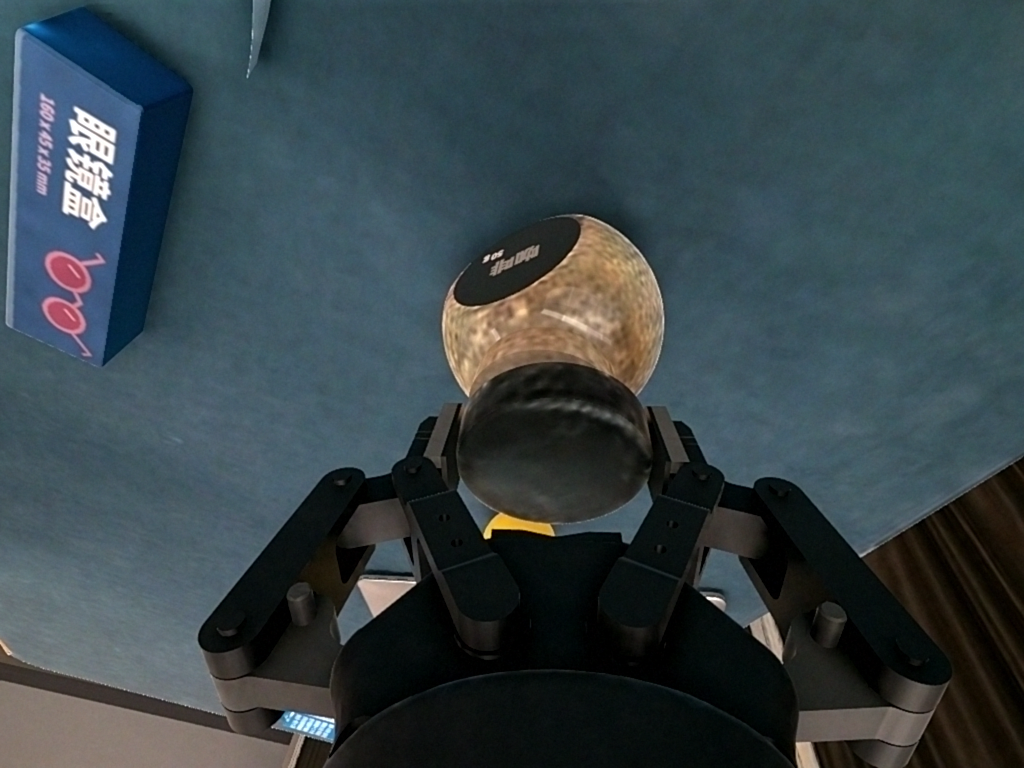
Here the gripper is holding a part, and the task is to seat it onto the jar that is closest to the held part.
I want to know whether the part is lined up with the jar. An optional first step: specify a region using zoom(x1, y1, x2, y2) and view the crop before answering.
zoom(400, 300, 720, 620)
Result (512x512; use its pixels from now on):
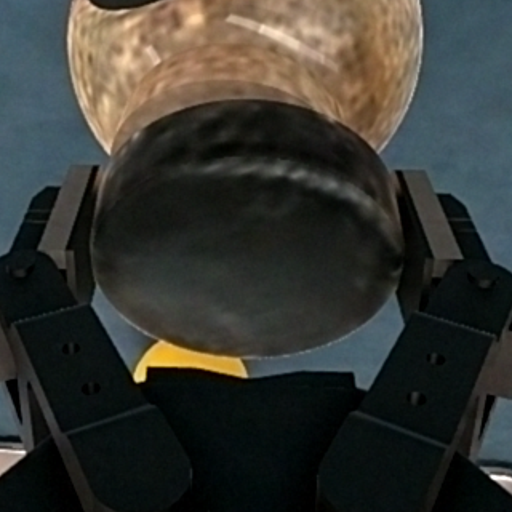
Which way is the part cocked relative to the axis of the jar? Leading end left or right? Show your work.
Leading end at [244, 212]
10 mm back along its center line: [244, 247]
If it were straight, that would be at [242, 246]
The difference has a component of 2.7 px right
At about 4.77 px/mm, that's 2.7 / 4.77 = 0.6 mm
Its rear end leans asin(0.6 / 10) = 3° that way, so its leading end points left
So: left
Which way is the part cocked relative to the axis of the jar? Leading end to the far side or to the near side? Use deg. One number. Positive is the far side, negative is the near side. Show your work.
If it were straight, the part would be seen about 45° from end-on
It's seen about 46° from end-on
Its rear end leans 46 - 45 = 1° to the far side, so its leading end points to the near side
So: -1
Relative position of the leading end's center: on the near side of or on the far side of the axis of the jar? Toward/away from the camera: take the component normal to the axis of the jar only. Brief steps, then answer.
Leading end at [244, 212], jar at [229, 177]
Gap along the axis ≈ 6.7 mm
Pushed straight on, it lands at [246, 191]
Its miss has a component of 12.4 px to the far side
Scale that way ≈ 3.25 px/mm
Offset = 12.4 / 3.25 = 3.8 mm
So: far side
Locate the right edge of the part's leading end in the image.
[393, 220]
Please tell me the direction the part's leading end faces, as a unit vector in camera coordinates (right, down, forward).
[0.05, -0.66, 0.75]
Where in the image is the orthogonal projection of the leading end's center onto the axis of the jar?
[227, 198]
